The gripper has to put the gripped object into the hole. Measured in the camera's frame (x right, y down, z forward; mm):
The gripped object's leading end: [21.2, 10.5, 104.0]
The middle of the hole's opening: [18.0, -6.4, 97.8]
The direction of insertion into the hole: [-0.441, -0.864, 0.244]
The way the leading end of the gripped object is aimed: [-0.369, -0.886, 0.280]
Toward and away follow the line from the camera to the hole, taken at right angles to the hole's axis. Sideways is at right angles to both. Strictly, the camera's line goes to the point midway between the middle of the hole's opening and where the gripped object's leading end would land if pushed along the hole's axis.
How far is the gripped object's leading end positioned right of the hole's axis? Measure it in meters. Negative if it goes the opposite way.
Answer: -0.0064
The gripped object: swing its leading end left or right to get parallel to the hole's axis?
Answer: Left
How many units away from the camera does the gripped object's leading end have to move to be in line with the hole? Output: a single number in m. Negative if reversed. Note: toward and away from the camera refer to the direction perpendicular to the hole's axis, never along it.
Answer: -0.0091
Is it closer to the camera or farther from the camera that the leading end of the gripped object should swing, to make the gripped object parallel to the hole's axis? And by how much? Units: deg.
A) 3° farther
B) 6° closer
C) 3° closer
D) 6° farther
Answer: C
